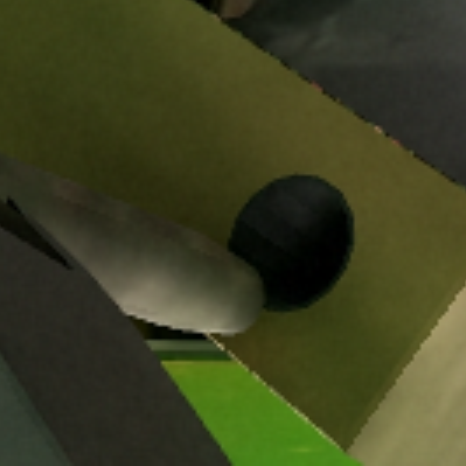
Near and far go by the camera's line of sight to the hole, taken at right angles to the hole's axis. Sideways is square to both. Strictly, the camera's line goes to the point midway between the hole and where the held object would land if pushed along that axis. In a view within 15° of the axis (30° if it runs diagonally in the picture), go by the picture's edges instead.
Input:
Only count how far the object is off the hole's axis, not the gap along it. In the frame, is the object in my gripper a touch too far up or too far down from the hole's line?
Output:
down
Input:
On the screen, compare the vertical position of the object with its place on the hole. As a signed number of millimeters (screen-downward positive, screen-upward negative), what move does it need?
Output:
-4.4 mm
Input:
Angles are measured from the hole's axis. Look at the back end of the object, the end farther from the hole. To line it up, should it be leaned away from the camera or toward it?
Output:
Away
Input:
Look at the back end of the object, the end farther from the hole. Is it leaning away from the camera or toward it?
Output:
Toward it
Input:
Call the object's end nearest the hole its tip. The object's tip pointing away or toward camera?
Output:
away
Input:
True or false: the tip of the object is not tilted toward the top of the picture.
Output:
False
